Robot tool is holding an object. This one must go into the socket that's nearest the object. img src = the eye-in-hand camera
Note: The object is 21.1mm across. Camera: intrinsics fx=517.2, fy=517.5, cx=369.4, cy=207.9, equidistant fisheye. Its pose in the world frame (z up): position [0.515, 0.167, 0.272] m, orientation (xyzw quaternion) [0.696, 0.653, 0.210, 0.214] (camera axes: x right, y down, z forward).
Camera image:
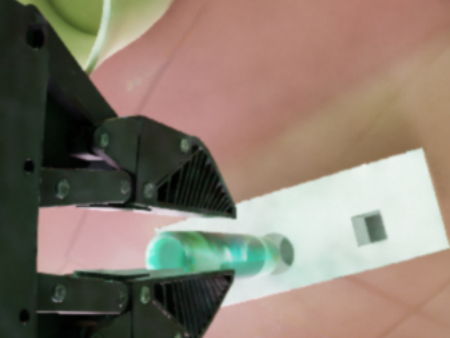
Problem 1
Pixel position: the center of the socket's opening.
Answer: (274, 253)

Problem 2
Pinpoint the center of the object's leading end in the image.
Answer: (262, 255)

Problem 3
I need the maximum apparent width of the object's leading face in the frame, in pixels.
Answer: 39 px

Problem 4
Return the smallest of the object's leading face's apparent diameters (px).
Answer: 36 px

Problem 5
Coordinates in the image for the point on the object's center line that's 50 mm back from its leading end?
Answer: (219, 257)

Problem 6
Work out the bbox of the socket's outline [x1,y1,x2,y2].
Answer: [255, 232, 294, 274]

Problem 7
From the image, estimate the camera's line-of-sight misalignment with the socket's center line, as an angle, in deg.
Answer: 20 degrees

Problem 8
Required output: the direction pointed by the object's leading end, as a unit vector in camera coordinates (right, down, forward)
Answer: [0.16, 0.07, 0.99]

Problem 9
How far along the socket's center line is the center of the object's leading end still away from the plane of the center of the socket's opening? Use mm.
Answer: 7.8 mm

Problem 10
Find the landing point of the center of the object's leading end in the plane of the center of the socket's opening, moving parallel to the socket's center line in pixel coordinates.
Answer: (267, 255)

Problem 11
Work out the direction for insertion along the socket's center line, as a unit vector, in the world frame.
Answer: [0.59, 0.14, -0.79]

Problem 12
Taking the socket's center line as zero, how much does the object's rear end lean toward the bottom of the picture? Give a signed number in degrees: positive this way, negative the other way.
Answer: -3

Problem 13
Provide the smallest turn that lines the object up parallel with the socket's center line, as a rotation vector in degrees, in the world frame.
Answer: [0, 3, 1]

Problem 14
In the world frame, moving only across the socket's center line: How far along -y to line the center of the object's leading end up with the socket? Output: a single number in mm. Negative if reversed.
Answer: -3.8

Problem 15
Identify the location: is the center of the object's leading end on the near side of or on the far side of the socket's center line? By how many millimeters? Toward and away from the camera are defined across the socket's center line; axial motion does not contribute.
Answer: Far side, 3.8 mm

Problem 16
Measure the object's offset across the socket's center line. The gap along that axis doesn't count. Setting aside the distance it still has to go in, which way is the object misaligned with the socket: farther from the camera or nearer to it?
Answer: Farther

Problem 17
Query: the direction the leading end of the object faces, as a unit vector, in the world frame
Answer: [0.63, 0.13, -0.77]
